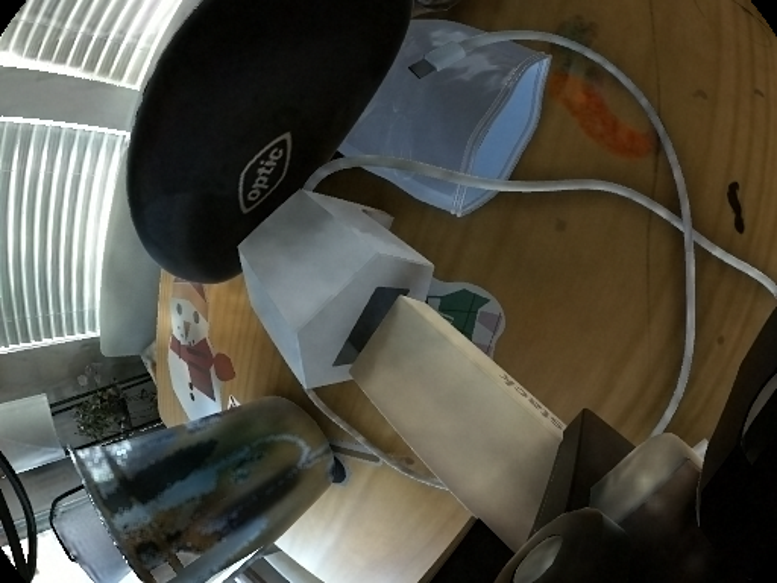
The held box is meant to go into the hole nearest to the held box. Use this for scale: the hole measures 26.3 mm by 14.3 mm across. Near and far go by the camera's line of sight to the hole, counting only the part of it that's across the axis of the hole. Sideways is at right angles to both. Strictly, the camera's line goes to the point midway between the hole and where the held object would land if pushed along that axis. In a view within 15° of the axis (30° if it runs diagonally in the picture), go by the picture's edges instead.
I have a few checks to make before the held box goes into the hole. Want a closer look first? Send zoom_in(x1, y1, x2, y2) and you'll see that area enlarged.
zoom_in(310, 260, 600, 550)
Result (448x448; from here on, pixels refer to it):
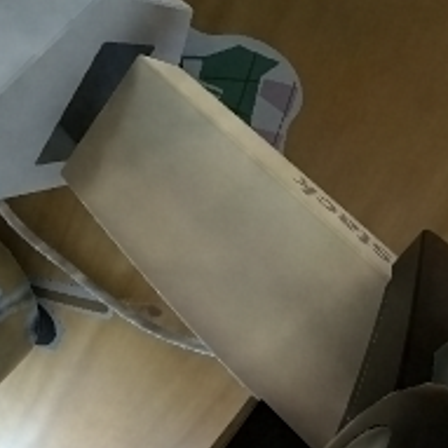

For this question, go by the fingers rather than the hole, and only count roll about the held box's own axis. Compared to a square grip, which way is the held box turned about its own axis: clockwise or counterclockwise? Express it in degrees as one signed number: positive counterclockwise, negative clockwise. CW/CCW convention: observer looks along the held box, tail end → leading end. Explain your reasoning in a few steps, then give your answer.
Across its leading end, its midline runs from (81, 173) to (160, 59)
Square in the fingers, that would run from (88, 172) to (154, 58)
So it's rolled about 8° clockwise
Final answer: -8

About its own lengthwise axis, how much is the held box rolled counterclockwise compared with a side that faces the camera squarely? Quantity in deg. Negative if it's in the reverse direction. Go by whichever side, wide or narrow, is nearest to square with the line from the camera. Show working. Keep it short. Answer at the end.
Across its leading end, its midline runs from (81, 173) to (160, 59)
Square to the camera, that would run from (66, 169) to (171, 68)
So it's rolled about 22° counterclockwise
Final answer: 22

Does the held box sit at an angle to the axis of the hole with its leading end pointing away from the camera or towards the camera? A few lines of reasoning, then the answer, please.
If it were straight, the held box would be seen about 64° from end-on
It's seen about 59° from end-on
Its tail end leans 64 - 59 = 5° towards the camera, so its leading end points away from the camera
Final answer: away

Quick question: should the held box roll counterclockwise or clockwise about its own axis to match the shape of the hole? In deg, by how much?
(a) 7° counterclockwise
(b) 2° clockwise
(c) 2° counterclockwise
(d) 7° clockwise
a

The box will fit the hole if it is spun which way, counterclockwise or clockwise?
counterclockwise

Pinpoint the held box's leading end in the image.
(119, 119)

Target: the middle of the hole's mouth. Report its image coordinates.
(94, 106)

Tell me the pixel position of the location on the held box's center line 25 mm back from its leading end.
(222, 224)

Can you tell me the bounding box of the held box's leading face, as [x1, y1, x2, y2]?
[56, 52, 179, 173]

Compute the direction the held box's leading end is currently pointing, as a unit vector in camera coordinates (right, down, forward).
[-0.60, -0.54, 0.59]

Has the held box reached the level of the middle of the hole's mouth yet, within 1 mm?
no

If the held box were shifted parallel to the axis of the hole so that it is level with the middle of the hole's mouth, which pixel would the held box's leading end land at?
(101, 101)
